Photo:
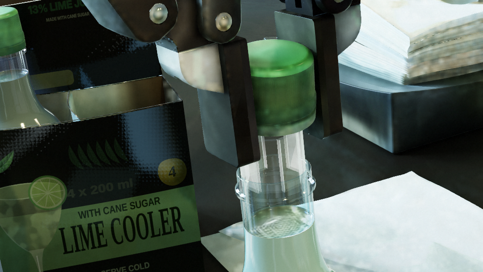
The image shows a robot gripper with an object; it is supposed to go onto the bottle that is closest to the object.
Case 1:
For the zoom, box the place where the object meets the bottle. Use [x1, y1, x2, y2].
[220, 40, 360, 180]
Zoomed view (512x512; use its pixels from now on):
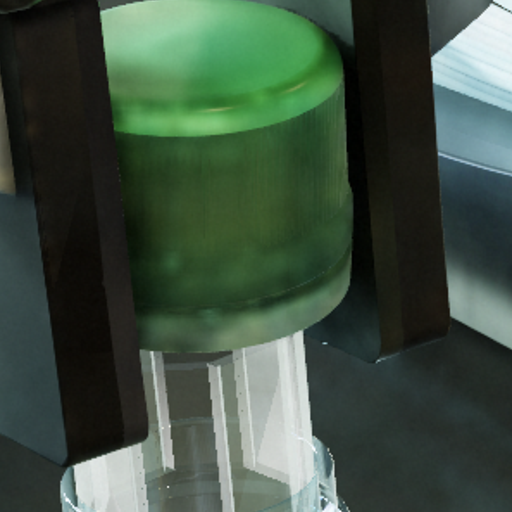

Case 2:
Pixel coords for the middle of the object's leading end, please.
[194, 281]

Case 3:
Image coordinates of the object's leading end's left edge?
[38, 288]

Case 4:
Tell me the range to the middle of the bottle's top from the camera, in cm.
26.2 cm

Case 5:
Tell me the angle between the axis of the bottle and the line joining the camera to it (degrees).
68.7°

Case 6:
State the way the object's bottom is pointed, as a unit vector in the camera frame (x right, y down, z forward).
[0.04, 0.88, 0.47]

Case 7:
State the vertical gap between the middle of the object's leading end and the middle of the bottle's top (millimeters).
4.1 mm

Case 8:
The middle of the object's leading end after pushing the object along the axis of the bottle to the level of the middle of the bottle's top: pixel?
[199, 328]

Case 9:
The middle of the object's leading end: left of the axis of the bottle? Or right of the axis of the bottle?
Right

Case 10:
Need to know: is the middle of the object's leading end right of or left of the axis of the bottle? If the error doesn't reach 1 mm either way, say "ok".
Right

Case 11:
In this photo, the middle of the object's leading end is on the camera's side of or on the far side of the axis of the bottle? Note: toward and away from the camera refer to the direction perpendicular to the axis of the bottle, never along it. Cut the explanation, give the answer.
Camera's side

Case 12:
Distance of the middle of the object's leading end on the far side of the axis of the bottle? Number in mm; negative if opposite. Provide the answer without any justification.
-1.0

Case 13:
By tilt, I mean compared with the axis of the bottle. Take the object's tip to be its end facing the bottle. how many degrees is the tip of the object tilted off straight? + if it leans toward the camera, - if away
-6.5°

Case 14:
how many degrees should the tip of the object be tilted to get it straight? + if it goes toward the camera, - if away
+6.5°

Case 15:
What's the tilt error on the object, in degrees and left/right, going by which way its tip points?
3.9° left

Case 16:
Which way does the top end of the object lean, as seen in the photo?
Right
